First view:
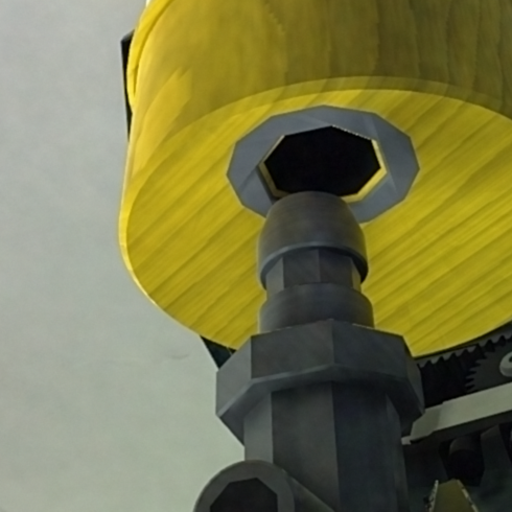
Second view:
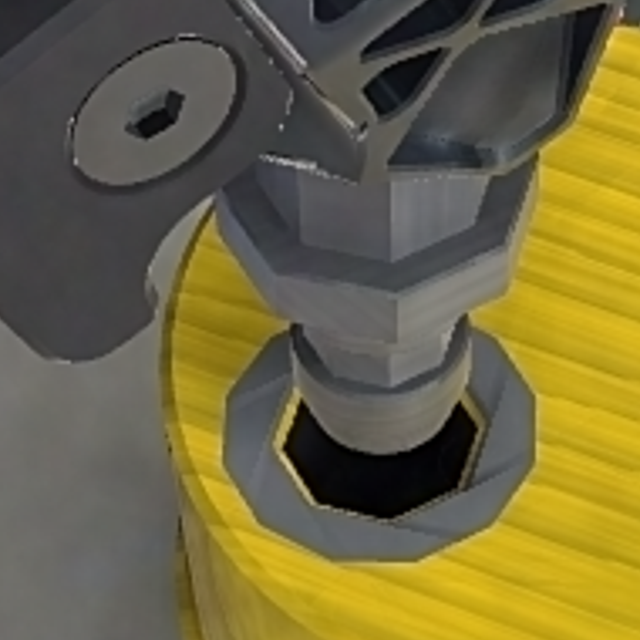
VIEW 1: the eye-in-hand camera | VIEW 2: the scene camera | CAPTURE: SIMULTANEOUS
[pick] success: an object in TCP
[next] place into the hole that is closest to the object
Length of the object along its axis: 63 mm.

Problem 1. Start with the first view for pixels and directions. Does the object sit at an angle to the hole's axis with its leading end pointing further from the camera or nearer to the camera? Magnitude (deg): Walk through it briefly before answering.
If it were straight, the object would be seen about 52° from end-on
It's seen about 54° from end-on
Its tail end leans 54 - 52 = 2° further from the camera, so its leading end points nearer to the camera
=> nearer, 2 degrees
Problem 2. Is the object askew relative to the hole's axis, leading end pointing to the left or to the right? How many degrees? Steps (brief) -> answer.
Leading end at [309, 215]
30 mm back along its center line: [326, 477]
If it were straight, that would be at [321, 473]
The difference has a component of 3.9 px to the right
At about 10.8 px/mm, that's 3.9 / 10.8 = 0.4 mm
Its tail end leans asin(0.4 / 30) = 1° that way, so its leading end points to the left
=> left, 1 degree
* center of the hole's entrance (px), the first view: [322, 171]
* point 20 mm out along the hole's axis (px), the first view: [331, 319]
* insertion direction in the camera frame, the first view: [-0.05, -0.72, 0.69]
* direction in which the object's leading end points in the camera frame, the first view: [-0.06, -0.75, 0.66]
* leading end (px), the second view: [382, 399]
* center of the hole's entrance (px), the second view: [379, 431]
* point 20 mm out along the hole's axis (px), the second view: [364, 254]
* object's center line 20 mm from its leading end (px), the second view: [377, 209]
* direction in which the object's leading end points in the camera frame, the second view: [0.01, 0.51, 0.86]
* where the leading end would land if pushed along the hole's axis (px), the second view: [386, 451]
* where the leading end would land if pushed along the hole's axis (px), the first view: [307, 172]
